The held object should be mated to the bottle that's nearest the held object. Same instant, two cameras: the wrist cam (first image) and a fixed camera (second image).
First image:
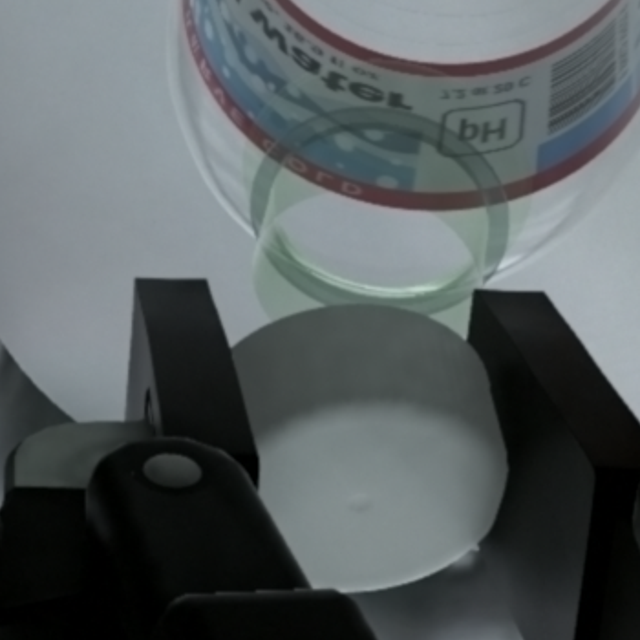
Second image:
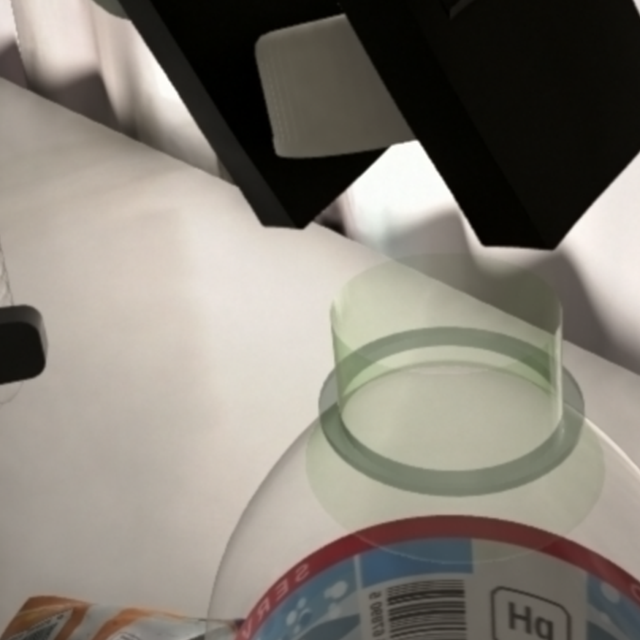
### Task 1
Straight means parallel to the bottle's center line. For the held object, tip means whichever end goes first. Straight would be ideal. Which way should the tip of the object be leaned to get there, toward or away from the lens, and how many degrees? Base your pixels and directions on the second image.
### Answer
Away from the lens, 13°
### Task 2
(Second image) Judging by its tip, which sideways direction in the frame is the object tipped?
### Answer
Right
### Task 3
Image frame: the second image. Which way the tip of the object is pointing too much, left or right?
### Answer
It points too much to the right.
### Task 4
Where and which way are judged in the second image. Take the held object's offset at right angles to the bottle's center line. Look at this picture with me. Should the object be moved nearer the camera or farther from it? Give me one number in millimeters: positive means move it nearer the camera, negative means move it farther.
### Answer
-1 mm
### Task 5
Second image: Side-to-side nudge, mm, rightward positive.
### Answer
2 mm
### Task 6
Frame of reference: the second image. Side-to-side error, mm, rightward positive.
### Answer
-2 mm
